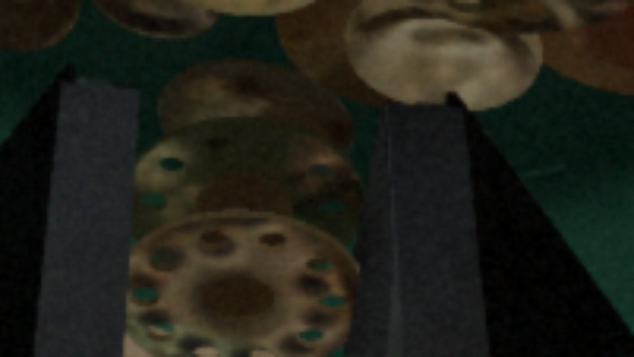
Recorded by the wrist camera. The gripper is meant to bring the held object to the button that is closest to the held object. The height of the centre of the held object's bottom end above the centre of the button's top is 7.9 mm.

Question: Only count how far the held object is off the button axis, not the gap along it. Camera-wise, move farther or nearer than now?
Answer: Farther
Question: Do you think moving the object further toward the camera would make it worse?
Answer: Yes
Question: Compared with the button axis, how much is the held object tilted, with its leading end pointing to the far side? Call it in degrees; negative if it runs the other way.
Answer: 13
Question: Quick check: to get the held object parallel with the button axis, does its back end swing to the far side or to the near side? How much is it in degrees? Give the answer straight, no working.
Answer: Far side, 13 deg
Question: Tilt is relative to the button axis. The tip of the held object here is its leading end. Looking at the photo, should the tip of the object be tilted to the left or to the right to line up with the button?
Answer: To the right.
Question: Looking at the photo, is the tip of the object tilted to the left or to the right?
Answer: To the left.
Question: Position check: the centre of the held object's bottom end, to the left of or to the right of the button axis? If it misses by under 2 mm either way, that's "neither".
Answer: neither
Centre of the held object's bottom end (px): [243, 199]
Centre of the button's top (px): [253, 134]
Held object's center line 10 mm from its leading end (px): [243, 288]
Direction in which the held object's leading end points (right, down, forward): [-0.02, -0.64, 0.77]
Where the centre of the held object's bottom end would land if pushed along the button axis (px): [259, 124]
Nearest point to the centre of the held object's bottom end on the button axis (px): [238, 209]
